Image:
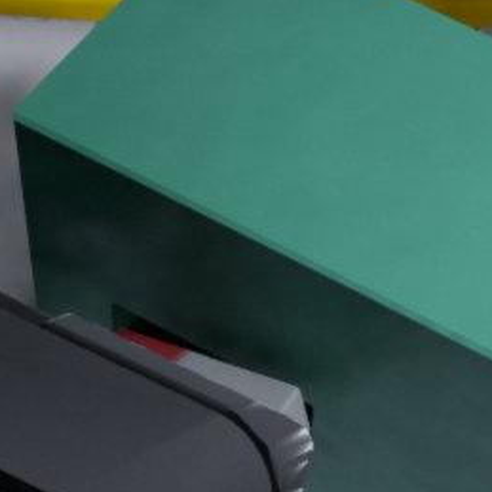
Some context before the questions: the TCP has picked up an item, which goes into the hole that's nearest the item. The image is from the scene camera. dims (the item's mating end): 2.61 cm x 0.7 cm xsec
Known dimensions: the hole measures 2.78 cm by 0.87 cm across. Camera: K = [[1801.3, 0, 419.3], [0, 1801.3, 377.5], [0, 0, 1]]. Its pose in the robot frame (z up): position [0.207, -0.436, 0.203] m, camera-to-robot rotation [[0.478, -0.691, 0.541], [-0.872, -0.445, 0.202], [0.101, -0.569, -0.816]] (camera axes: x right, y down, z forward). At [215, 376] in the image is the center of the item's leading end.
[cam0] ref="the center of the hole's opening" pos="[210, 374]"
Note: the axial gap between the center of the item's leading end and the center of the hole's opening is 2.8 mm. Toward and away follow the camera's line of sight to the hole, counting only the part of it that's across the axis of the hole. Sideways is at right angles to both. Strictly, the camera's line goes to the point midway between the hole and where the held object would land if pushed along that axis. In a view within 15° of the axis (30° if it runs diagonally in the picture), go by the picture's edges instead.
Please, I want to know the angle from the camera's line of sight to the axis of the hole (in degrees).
61°
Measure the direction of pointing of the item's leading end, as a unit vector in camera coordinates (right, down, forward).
[0.49, -0.68, 0.55]
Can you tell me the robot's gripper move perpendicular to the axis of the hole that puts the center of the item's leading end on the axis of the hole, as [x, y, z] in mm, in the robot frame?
[0.0, 2.3, -4.9]
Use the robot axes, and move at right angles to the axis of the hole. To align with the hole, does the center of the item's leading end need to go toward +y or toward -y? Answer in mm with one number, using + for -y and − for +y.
-2.3
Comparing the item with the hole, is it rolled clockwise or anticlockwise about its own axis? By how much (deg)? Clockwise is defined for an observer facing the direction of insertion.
Anticlockwise, 16°
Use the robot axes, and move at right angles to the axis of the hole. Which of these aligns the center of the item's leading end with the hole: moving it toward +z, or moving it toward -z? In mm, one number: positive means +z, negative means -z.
-4.9
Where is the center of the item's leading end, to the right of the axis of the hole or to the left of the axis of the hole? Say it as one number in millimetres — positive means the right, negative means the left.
0.5
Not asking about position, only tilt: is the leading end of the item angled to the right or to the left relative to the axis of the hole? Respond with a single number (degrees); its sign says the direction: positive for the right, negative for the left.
1
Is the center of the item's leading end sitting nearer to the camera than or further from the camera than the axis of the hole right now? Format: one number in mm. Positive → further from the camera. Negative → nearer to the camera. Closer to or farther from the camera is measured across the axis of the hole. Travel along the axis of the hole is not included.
-5.4
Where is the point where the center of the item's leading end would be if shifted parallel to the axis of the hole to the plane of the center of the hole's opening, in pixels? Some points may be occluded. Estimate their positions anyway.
[228, 359]
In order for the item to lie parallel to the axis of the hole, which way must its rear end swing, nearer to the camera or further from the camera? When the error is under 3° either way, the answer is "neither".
neither
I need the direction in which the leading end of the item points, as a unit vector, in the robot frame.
[1.00, -0.01, -0.02]
